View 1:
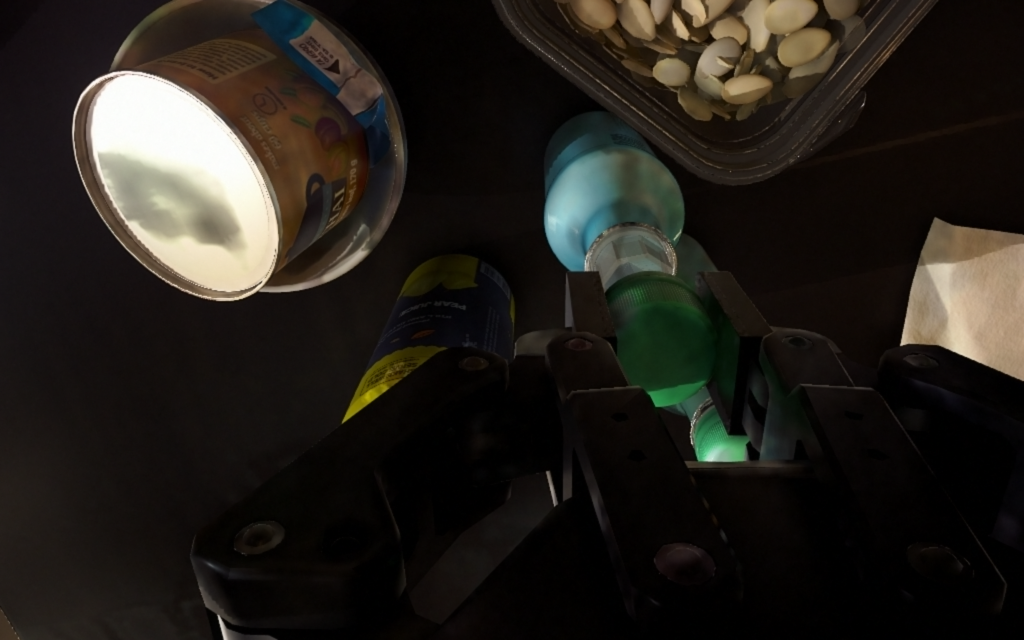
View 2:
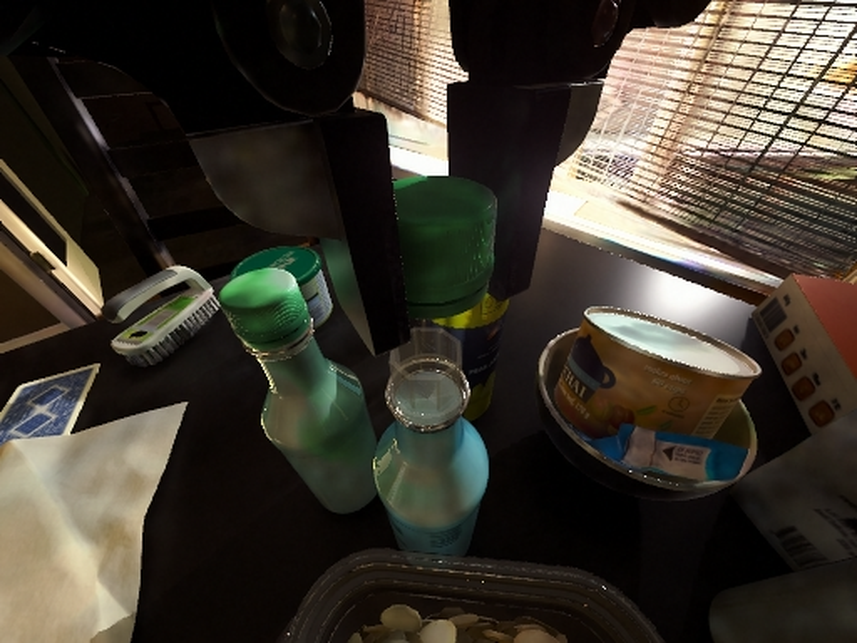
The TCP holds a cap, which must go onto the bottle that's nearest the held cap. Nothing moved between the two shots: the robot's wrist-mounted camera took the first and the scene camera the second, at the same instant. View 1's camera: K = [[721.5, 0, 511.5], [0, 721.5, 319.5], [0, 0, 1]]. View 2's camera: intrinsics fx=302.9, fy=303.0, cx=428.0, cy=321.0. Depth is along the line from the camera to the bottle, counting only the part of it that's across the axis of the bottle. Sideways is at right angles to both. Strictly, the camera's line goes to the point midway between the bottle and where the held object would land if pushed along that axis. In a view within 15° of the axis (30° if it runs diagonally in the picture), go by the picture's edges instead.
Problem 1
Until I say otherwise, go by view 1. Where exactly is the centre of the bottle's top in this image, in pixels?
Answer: (638, 290)
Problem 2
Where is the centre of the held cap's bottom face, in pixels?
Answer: (646, 320)
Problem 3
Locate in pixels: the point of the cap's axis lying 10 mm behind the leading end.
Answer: (653, 339)
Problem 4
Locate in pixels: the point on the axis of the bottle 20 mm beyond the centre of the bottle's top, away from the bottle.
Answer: (649, 321)
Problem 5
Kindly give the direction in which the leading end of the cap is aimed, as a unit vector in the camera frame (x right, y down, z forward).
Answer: [0.01, -0.41, 0.91]
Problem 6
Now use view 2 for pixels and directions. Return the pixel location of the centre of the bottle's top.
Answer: (425, 351)
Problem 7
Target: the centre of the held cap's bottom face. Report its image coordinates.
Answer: (431, 283)
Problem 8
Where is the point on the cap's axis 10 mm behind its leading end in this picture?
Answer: (429, 241)
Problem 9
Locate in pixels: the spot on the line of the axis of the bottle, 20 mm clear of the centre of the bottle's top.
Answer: (422, 292)
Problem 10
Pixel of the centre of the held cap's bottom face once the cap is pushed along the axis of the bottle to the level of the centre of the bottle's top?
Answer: (433, 353)
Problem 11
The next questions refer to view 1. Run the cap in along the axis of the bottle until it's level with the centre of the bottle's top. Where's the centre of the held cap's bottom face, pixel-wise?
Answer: (634, 283)
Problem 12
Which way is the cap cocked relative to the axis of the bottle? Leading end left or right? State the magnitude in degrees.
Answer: Left, 1 deg
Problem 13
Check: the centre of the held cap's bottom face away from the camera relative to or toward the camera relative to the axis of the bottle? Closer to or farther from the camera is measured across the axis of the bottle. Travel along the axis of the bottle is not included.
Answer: Toward
